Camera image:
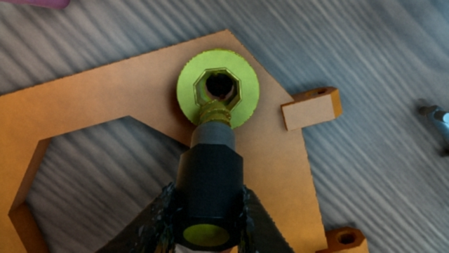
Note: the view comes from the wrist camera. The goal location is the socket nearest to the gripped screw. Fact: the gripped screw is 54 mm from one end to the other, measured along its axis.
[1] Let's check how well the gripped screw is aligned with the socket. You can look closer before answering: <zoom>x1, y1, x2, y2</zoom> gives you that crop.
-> <zoom>120, 20, 320, 220</zoom>
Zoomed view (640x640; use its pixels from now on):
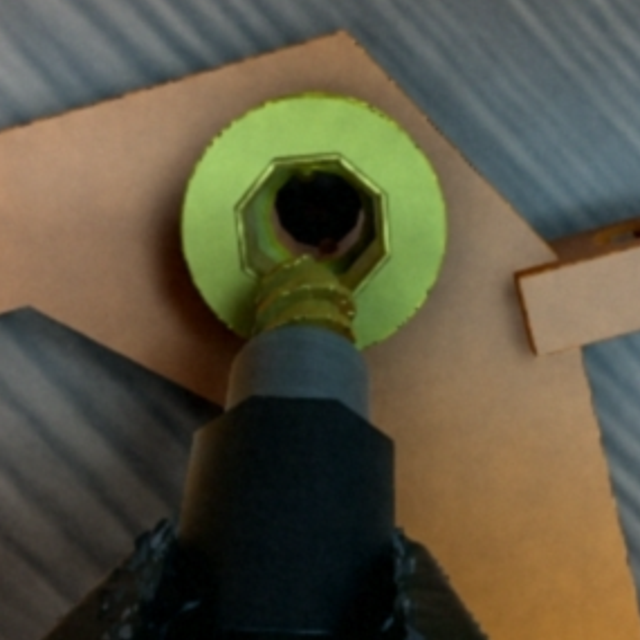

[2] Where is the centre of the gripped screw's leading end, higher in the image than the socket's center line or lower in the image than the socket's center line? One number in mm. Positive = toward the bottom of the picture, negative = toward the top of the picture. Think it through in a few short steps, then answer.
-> Leading end at (308,287), socket at (313,232)
Gap along the axis ≈ 4.6 mm
Pushed straight in, it lands at (309,279)
Its miss has a component of 47.1 px toward the bottom of the picture
Scale that way ≈ 7.67 px/mm
Offset = 47.1 / 7.67 = 6.1 mm
=> +6.1

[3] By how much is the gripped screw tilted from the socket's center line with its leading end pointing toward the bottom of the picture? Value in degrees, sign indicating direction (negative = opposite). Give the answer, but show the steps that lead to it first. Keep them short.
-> Leading end at (308,287)
30 mm back along its center line: (293,477)
If it were straight, that would be at (299,354)
The difference has a component of 136.1 px toward the bottom of the picture
At about 9.4 px/mm, that's 136.1 / 9.4 = 14.5 mm
Its rear end leans asin(14.5 / 30) = 29° that way, so its leading end points toward the top of the picture
=> -29

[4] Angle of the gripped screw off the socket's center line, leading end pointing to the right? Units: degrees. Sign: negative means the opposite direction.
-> +2
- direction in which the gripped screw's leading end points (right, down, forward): [0.03, -0.70, 0.71]
